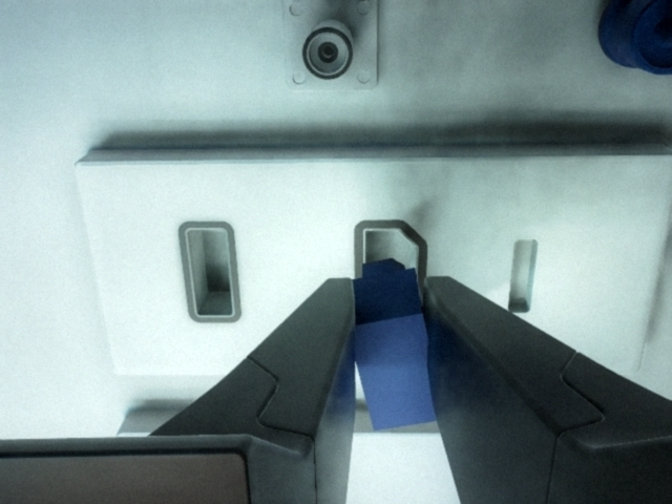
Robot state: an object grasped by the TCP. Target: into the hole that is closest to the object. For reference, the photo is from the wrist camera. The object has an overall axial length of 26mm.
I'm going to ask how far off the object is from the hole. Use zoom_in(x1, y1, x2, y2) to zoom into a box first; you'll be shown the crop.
zoom_in(240, 170, 470, 400)
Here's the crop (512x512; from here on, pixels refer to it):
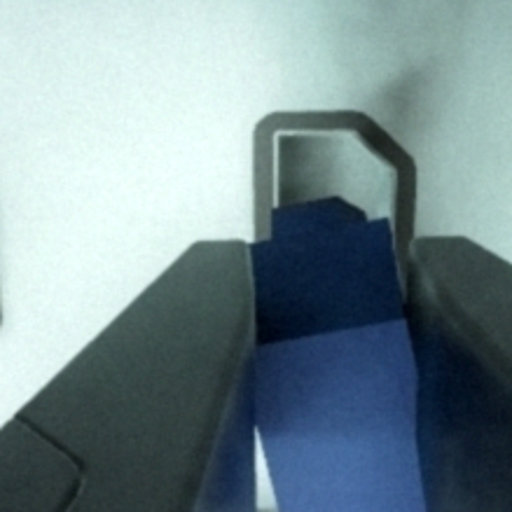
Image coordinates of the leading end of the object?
(334, 281)
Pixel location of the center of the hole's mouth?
(333, 228)
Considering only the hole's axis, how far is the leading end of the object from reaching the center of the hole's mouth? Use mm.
5.5 mm
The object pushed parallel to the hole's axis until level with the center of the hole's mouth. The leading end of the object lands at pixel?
(331, 253)
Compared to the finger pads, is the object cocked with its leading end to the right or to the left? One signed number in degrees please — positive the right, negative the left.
3
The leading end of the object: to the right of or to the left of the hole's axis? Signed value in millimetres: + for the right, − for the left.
-0.5
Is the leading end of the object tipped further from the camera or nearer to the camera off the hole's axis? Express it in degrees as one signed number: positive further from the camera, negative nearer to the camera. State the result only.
-1
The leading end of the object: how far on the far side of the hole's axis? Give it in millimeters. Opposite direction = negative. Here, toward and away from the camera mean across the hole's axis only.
2.6
